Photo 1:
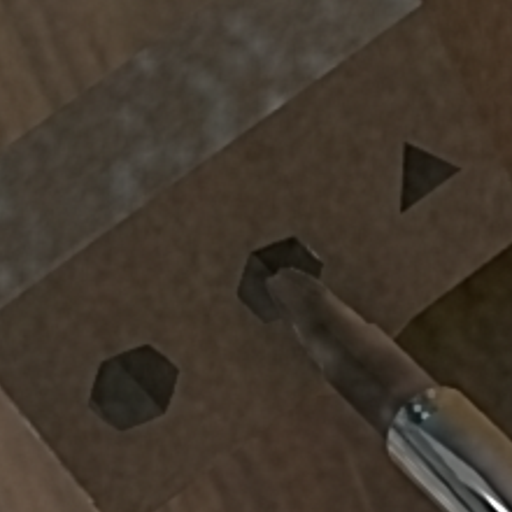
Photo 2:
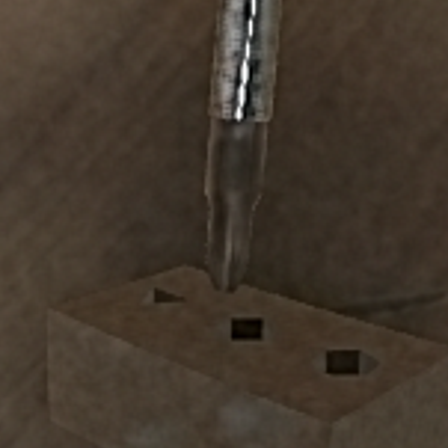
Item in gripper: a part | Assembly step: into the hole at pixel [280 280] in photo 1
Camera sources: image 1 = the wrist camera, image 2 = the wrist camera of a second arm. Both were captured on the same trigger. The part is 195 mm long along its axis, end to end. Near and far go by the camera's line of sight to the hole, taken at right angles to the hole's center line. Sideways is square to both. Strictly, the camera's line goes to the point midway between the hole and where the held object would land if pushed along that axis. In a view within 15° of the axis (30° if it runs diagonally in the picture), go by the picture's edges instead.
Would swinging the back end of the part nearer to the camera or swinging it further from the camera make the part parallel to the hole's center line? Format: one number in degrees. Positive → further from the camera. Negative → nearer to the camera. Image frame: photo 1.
-6
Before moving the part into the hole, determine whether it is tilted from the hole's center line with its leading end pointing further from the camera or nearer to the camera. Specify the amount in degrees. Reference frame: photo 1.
Nearer, 6 deg
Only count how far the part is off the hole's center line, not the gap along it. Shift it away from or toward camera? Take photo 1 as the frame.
Away
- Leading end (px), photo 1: (277, 280)
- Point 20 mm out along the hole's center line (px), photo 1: (383, 379)
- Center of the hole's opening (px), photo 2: (247, 329)
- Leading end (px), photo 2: (224, 291)
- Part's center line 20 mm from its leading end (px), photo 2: (236, 149)
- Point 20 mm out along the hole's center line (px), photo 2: (249, 197)
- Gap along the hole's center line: 8.1 mm
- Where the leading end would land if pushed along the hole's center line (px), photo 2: (223, 345)
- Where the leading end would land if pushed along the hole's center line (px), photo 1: (236, 240)
